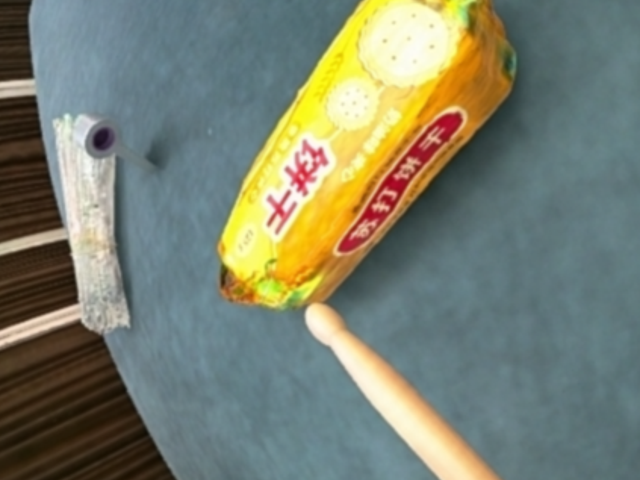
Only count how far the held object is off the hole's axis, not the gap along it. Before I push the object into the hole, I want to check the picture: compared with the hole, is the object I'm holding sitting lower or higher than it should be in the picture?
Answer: lower
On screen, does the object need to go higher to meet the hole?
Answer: Yes
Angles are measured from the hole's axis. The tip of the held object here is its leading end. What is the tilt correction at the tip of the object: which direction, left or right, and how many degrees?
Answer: Left, 11°
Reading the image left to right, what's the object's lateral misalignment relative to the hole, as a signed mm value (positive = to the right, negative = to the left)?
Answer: -3 mm
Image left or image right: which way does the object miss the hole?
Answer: Image left
